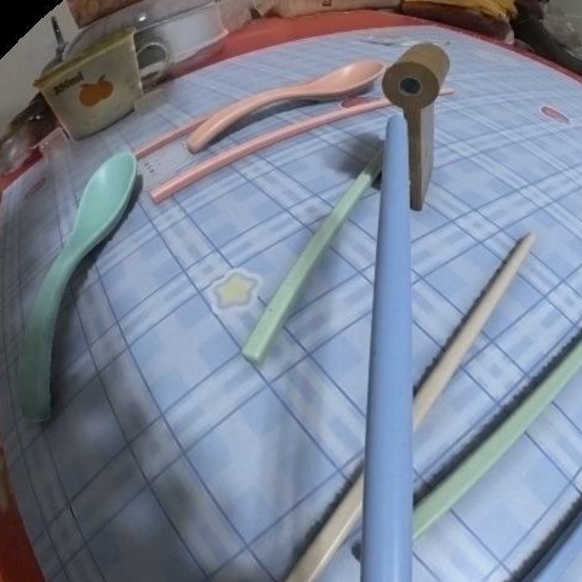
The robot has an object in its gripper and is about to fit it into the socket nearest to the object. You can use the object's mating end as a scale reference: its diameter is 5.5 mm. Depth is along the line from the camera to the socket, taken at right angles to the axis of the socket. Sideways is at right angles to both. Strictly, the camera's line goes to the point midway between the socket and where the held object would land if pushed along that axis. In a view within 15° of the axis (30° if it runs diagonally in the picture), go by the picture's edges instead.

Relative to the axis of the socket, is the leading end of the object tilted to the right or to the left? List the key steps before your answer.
Leading end at (397, 116)
50 mm back along its center line: (393, 237)
If it were straight, that would be at (338, 226)
The difference has a component of 53.7 px to the right
At about 5.82 px/mm, that's 53.7 / 5.82 = 9.2 mm
Its rear end leans asin(9.2 / 50) = 11° that way, so its leading end points to the left
Answer: Left
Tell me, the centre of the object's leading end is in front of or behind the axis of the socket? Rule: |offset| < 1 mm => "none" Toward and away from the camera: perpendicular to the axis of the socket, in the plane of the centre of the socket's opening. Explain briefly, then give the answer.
Leading end at (397, 116), socket at (410, 86)
Gap along the axis ≈ 36.4 mm
Pushed straight in, it lands at (418, 81)
Its miss has a component of 8.1 px toward the viewer
Scale that way ≈ 2.52 px/mm
Offset = 8.1 / 2.52 = 3.2 mm
Answer: In front
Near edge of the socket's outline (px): (415, 78)
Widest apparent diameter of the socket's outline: 21 px
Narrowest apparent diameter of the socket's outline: 18 px
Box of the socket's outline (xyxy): [399, 77, 420, 95]
